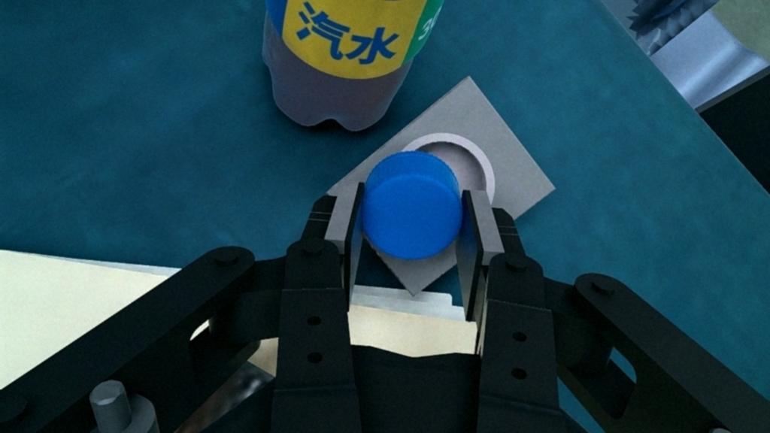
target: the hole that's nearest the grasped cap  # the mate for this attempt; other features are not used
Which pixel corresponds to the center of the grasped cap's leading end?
[411, 194]
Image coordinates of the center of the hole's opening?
[440, 187]
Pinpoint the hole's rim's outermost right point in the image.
[486, 187]
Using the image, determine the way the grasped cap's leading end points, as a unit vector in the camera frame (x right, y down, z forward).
[0.04, -0.50, 0.87]
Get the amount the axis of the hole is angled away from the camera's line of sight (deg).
9°
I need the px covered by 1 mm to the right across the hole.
2.8
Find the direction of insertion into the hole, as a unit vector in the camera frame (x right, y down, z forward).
[0.04, -0.19, 0.98]
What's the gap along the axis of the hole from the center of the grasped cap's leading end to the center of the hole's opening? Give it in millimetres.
Unclear from nearly end-on: about 6 to 26 mm. A look from the side would settle it.
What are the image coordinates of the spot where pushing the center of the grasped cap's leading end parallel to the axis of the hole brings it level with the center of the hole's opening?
[411, 188]
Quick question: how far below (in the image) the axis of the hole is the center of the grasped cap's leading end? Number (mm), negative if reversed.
0
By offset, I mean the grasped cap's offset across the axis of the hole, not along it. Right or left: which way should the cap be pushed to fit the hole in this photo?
It should be pushed to the right.
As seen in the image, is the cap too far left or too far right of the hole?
Too far left
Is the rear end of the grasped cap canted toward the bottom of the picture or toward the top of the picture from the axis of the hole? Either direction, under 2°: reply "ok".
Down
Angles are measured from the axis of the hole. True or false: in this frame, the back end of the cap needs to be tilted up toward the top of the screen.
True
